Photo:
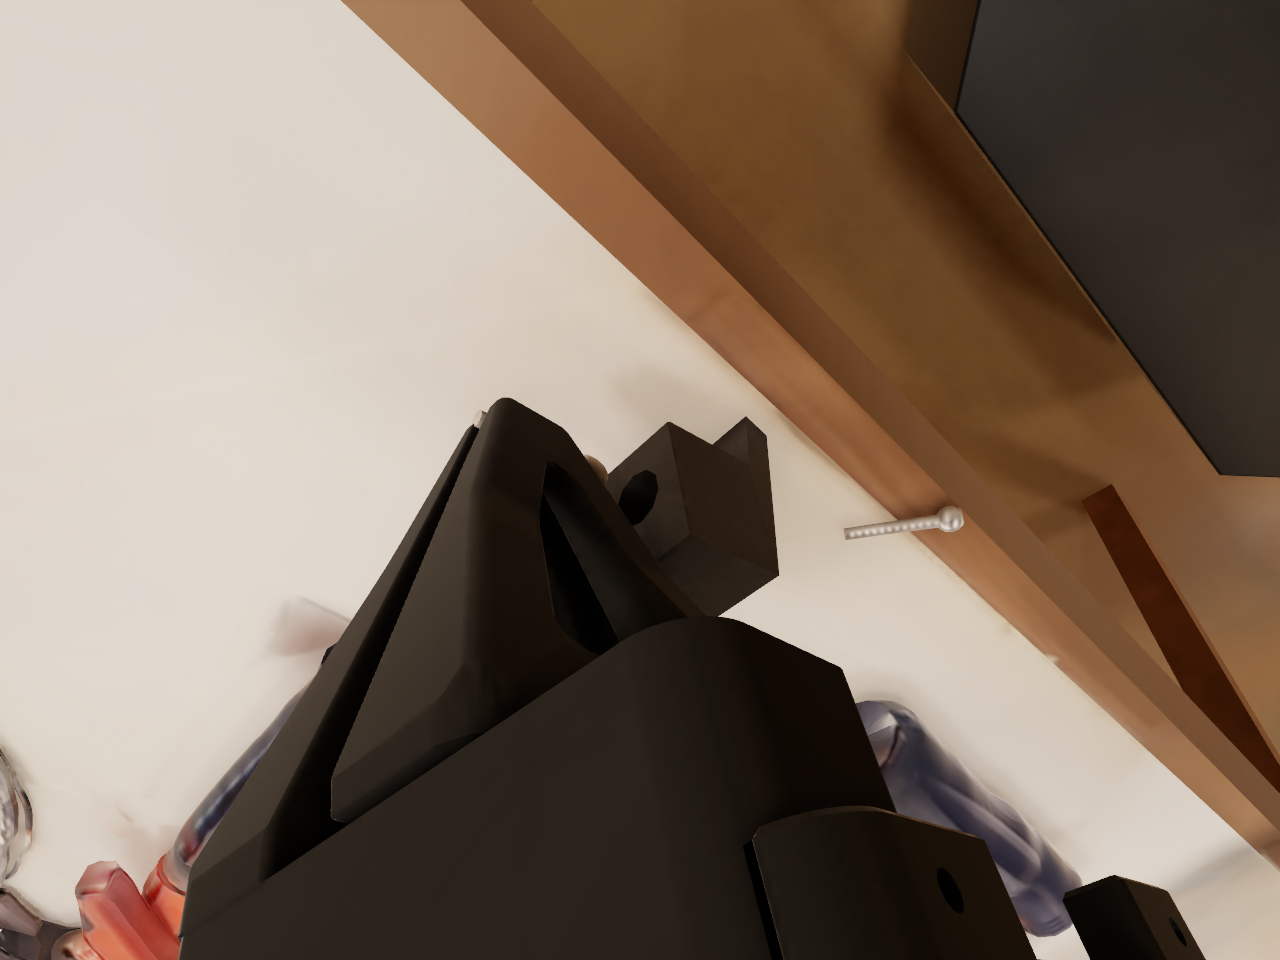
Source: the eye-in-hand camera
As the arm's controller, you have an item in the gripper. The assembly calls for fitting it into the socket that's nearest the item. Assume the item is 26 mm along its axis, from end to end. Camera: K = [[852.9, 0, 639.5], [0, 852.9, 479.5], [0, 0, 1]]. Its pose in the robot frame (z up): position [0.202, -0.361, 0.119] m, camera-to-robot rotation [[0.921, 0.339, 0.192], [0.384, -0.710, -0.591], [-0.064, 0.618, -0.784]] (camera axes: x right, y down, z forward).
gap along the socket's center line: 7 mm
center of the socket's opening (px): (637, 498)
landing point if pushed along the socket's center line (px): (629, 494)
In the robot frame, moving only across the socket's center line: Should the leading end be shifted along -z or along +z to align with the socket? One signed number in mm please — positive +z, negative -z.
2
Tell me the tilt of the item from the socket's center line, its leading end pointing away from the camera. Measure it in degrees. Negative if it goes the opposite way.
-1
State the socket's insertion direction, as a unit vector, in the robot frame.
[0.92, -0.30, -0.26]
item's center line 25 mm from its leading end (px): (482, 423)
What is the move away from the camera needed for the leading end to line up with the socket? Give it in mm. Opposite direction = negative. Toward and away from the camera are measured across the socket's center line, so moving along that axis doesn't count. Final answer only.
-3
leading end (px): (601, 480)
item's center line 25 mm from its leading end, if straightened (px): (482, 425)
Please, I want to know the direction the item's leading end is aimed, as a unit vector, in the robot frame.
[0.92, -0.30, -0.24]
